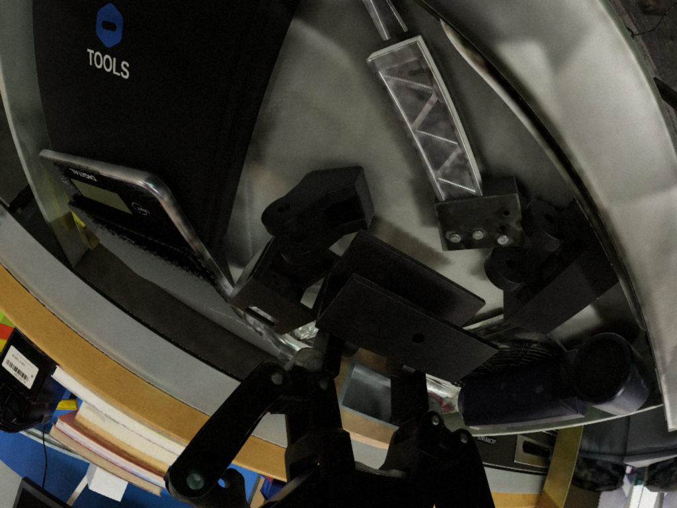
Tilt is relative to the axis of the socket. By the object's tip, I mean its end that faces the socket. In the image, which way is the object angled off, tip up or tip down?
Tip down
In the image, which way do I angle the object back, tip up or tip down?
Tip up
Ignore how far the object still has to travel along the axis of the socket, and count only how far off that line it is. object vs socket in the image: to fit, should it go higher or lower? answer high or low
low
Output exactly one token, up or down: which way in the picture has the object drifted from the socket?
up
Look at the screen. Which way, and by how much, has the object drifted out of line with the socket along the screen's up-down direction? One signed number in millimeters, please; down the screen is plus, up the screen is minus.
-23 mm
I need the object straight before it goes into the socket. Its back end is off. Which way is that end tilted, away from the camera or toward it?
Away from the camera.
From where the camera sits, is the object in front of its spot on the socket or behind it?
in front
